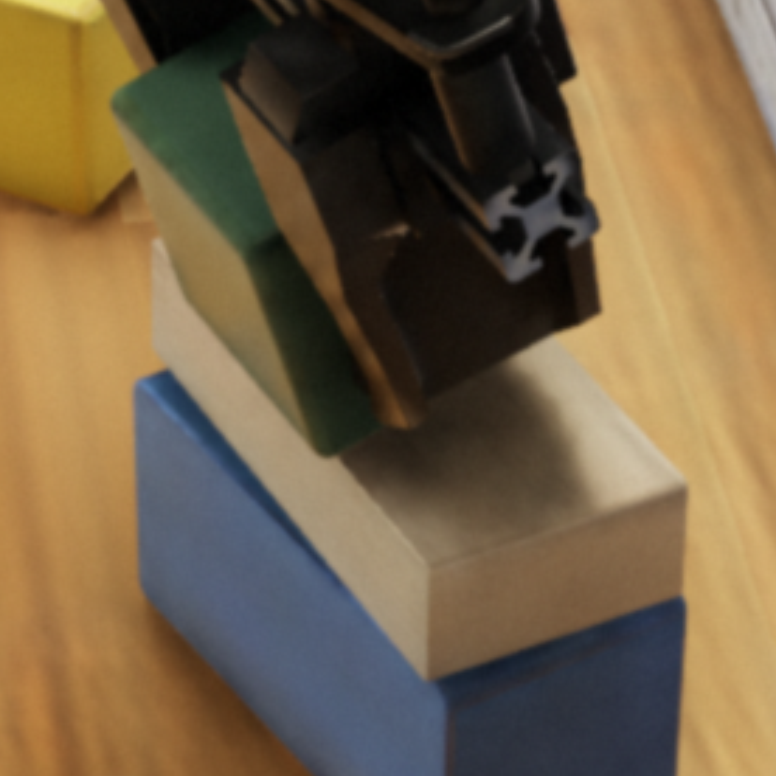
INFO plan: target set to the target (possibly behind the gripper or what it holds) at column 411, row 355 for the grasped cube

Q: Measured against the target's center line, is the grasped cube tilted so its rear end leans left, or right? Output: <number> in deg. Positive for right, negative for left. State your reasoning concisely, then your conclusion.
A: Lower end at (377, 309)
10 mm back along its center line: (352, 241)
If it were straight, that would be at (379, 228)
The difference has a component of 26.6 px left
At about 10.18 px/mm, that's 26.6 / 10.18 = 2.6 mm
Its rear end leans asin(2.6 / 10) = 15° that way, so its lower end points right
Answer: -15
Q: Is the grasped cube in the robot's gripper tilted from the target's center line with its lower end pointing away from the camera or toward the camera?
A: Away
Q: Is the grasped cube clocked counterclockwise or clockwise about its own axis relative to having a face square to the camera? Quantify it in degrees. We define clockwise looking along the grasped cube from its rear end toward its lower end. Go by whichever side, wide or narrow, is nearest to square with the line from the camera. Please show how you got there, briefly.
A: Across its lower end, its midline runs from (253, 385) to (501, 235)
Square to the camera, that would run from (239, 361) to (516, 258)
So it's rolled about 15° counterclockwise
Answer: 15 degrees counterclockwise
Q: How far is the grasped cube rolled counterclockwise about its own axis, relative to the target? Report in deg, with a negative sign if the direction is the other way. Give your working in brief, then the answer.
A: Across its lower end, its midline runs from (253, 385) to (501, 235)
Matched to the target, that would run from (252, 384) to (501, 236)
So it's rolled about 0°
Answer: 0
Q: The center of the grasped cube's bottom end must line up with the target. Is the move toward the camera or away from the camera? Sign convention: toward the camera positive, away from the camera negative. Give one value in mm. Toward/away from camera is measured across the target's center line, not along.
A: -1.6
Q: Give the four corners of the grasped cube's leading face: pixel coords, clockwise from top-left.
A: (183, 303), (427, 157), (578, 317), (325, 470)
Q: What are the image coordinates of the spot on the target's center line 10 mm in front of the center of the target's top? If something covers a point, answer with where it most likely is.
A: (413, 275)
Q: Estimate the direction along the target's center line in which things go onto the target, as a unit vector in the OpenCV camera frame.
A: [-0.01, 0.81, 0.59]
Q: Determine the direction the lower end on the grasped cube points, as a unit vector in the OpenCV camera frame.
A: [0.26, 0.68, 0.68]
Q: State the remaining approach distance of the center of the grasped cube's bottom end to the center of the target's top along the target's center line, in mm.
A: 6.8 mm
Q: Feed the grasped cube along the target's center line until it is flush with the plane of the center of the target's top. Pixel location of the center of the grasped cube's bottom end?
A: (376, 363)
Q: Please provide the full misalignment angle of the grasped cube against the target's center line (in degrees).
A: 18
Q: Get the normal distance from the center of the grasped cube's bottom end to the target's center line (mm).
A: 3.8
